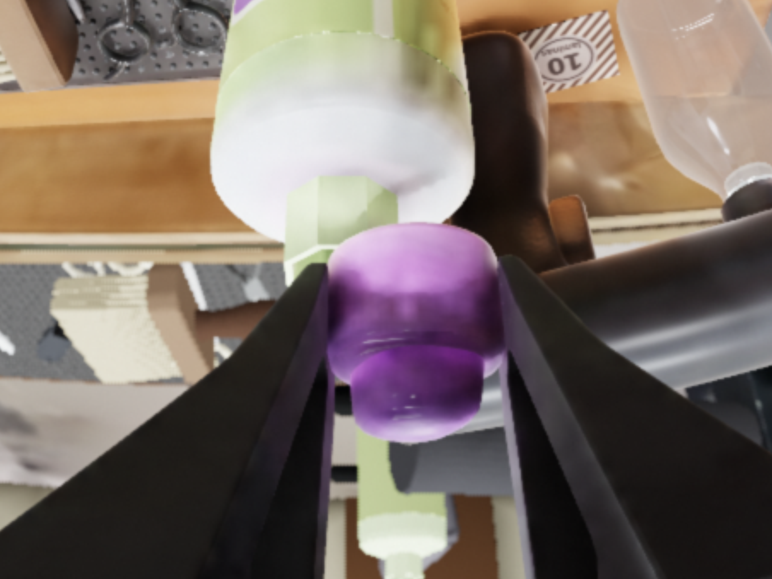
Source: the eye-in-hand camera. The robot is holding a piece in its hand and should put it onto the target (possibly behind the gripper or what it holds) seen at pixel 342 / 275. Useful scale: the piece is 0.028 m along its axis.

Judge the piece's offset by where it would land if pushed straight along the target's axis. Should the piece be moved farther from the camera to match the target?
Yes
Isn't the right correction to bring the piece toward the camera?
No
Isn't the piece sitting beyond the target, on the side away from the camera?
No
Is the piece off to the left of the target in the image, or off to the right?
It's off to the right.
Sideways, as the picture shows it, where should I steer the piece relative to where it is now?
Further left
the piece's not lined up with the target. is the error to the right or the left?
to the right
